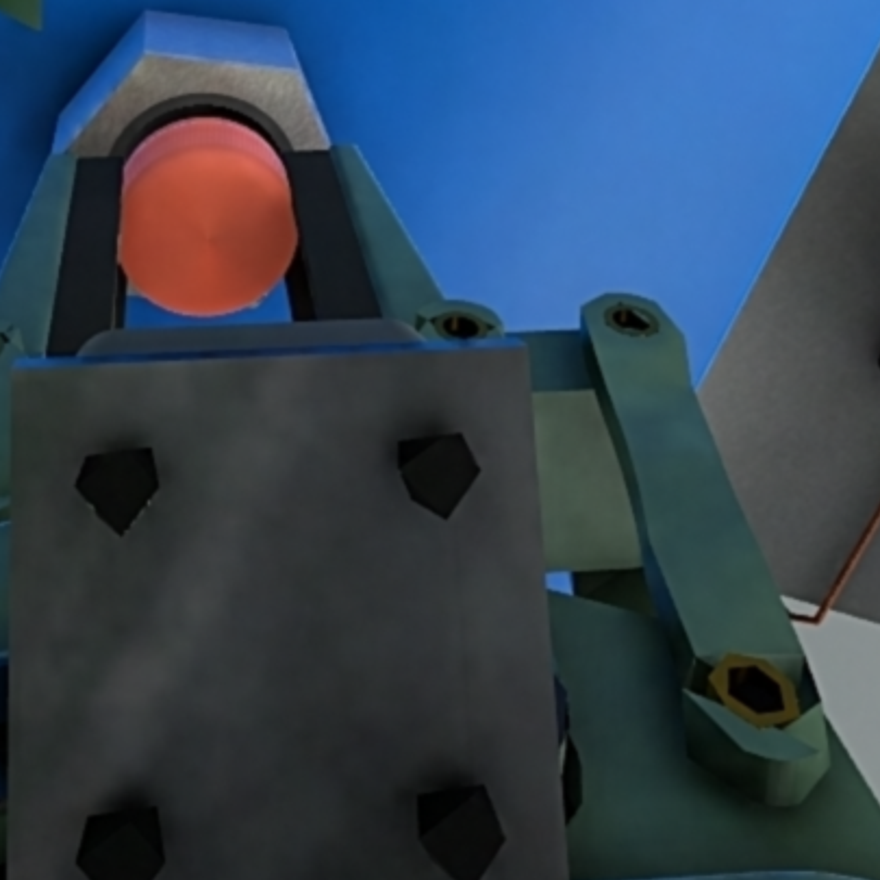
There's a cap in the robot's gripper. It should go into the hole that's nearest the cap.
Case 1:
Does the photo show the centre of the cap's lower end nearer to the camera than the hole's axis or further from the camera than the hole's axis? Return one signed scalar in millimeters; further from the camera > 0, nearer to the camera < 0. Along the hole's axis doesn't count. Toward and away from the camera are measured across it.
-4.6
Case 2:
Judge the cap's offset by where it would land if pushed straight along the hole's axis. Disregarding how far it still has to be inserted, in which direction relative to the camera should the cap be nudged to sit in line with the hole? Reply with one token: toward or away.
away
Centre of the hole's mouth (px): (201, 184)
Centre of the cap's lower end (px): (202, 192)
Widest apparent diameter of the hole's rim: 172 px
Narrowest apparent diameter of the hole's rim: 156 px
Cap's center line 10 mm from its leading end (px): (206, 223)
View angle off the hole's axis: 27.9°
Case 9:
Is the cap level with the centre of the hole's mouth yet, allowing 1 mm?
No
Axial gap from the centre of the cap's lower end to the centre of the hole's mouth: 11.3 mm
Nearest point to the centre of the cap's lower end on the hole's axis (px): (204, 217)
